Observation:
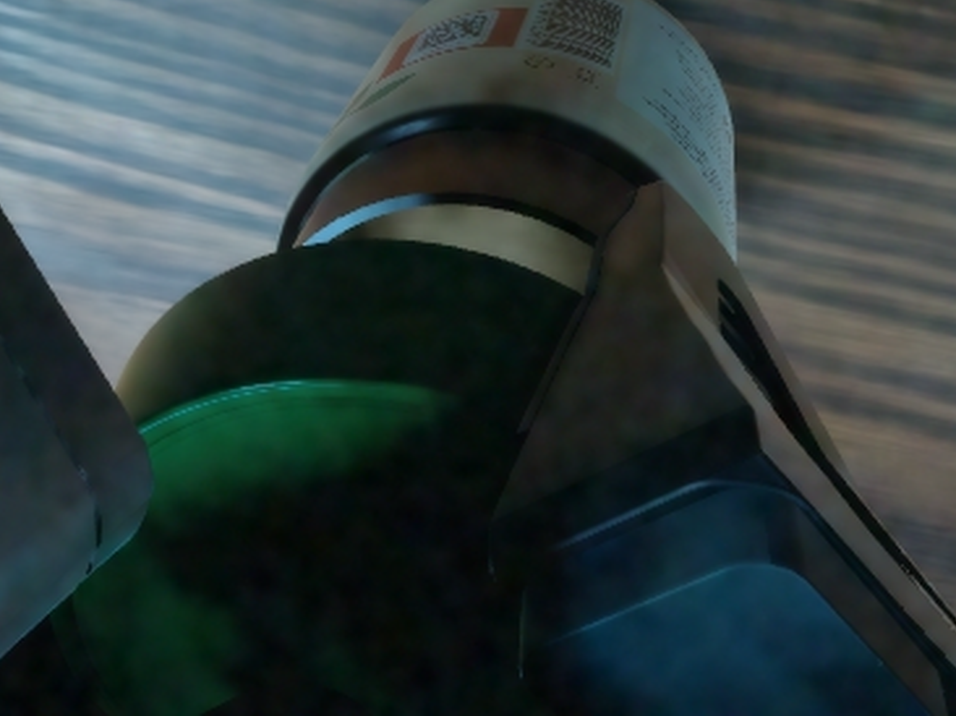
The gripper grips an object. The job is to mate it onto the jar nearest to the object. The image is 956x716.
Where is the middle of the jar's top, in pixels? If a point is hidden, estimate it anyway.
[470, 396]
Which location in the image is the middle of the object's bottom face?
[409, 491]
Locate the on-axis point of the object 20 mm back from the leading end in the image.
[377, 641]
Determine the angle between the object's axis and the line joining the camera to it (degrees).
45°
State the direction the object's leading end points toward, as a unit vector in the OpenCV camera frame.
[0.11, -0.48, 0.87]
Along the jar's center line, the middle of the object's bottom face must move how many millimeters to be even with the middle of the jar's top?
28.1 mm
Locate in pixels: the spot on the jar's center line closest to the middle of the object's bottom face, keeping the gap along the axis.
[424, 544]
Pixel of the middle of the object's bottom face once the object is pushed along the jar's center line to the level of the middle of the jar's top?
[457, 349]
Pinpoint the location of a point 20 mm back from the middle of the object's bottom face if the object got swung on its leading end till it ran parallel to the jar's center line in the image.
[364, 625]
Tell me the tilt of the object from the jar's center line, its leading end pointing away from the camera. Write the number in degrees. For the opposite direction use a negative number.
-4
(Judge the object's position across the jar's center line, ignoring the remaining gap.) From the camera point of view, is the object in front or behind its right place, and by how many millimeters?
In front, 6.4 mm
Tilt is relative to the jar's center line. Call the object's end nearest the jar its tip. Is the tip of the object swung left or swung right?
It's swung left.
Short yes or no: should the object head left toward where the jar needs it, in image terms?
No
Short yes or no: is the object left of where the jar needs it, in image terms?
Yes
